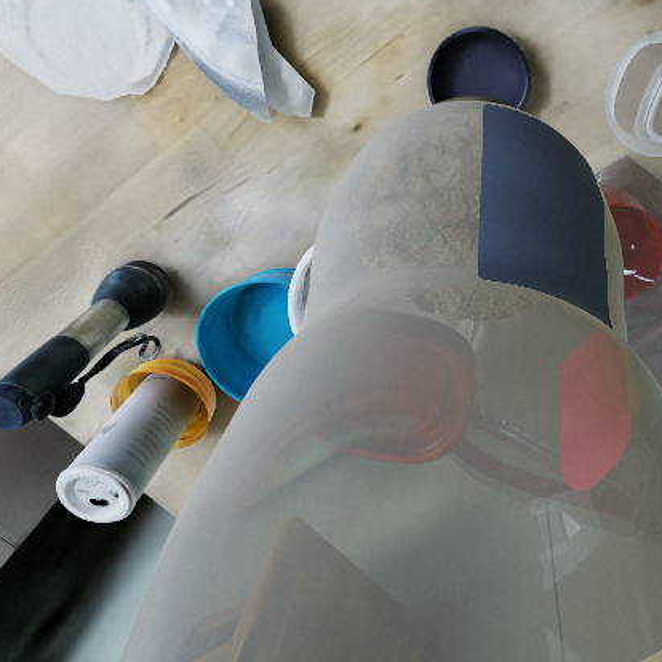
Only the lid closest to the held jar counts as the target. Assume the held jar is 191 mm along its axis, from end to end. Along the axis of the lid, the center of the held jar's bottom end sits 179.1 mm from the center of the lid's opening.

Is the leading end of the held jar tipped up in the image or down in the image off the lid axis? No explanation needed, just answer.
Up

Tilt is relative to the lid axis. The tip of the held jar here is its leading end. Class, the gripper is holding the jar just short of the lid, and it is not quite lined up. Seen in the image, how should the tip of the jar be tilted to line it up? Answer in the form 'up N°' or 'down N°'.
down 9°

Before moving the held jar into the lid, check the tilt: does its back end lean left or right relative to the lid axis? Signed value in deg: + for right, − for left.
0

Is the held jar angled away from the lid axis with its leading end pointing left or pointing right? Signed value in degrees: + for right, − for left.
0

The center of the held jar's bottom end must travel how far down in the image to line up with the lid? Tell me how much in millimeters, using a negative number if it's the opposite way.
-4.8

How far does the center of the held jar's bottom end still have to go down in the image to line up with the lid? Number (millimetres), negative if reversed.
-4.8
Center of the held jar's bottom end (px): (473,174)
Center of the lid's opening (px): (479,83)
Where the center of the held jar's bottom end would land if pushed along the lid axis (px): (479,91)
